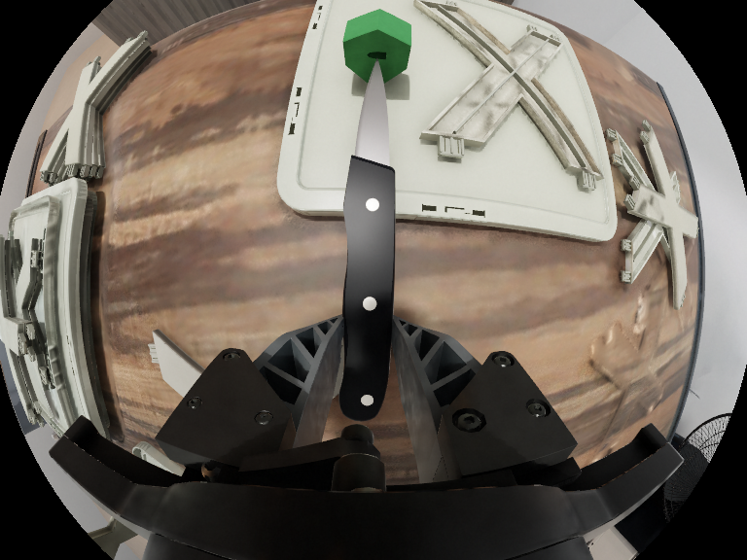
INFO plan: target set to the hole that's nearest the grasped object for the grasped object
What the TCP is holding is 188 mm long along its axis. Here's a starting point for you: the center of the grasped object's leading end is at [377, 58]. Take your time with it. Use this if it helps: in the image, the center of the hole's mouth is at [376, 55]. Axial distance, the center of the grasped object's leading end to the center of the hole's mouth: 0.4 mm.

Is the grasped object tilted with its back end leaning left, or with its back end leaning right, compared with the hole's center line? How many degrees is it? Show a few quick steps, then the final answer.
Leading end at [377, 58]
50 mm back along its center line: [372, 128]
If it were straight, that would be at [370, 128]
The difference has a component of 1.9 px right
At about 2.11 px/mm, that's 1.9 / 2.11 = 0.9 mm
Its back end leans asin(0.9 / 50) = 1° that way, so its leading end points left
Final answer: Right, 1°
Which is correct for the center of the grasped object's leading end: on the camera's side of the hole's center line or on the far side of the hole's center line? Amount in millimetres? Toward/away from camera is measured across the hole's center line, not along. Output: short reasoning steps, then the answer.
Leading end at [377, 58], hole at [376, 55]
Gap along the axis ≈ 0.4 mm
Pushed straight in, it lands at [377, 58]
Its miss has a component of 2.8 px away from the camera
Scale that way ≈ 1.17 px/mm
Offset = 2.8 / 1.17 = 2.4 mm
Final answer: Far side, 2.4 mm
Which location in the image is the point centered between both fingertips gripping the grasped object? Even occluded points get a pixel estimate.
[368, 318]
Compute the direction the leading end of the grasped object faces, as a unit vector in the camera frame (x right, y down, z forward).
[0.05, -1.00, -0.04]
